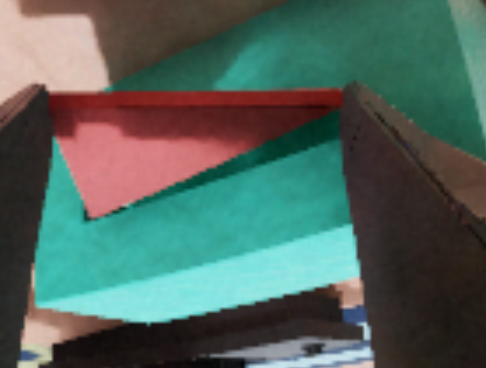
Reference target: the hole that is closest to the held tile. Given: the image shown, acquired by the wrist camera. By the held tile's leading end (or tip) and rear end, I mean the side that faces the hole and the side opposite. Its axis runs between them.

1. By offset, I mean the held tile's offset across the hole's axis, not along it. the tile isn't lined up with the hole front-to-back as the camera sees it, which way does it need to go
back, away from the camera
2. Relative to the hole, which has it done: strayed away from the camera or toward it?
toward
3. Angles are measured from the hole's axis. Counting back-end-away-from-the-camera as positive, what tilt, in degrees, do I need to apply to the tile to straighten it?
-10 degrees
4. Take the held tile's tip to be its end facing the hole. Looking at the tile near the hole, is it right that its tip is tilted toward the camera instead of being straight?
Yes
